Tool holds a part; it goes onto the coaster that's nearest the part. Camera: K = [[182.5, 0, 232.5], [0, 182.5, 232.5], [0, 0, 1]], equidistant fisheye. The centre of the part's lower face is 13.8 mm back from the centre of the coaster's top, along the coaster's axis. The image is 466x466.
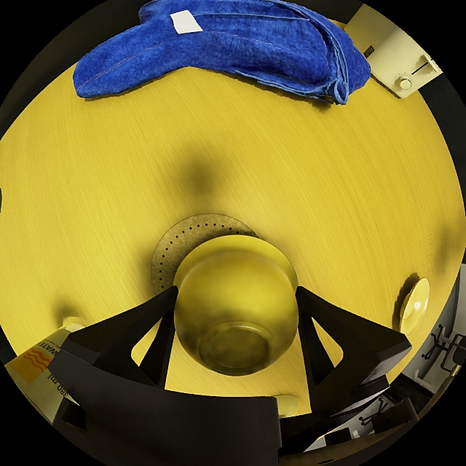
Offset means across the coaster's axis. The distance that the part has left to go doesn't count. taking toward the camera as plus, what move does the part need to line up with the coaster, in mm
+17 mm
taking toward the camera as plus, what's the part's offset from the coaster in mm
-17 mm
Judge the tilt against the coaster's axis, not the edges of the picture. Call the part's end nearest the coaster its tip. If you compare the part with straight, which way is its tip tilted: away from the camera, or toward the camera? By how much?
Toward the camera, 5 degrees
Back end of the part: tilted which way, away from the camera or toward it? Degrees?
Away from the camera, 5°
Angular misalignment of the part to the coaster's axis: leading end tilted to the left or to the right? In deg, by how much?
right, 9°
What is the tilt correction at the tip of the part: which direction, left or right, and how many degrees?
Left, 9°
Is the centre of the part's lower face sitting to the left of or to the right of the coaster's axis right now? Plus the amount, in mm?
right, 14 mm
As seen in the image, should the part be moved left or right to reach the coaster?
Left
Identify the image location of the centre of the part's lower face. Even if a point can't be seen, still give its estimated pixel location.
(236, 298)
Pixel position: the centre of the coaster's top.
(210, 276)
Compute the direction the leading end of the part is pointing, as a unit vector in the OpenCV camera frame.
[0.02, -0.10, 0.99]
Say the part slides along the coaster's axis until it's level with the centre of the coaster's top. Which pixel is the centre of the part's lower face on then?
(233, 292)
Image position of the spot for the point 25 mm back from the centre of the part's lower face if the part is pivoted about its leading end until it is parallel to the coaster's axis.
(241, 312)
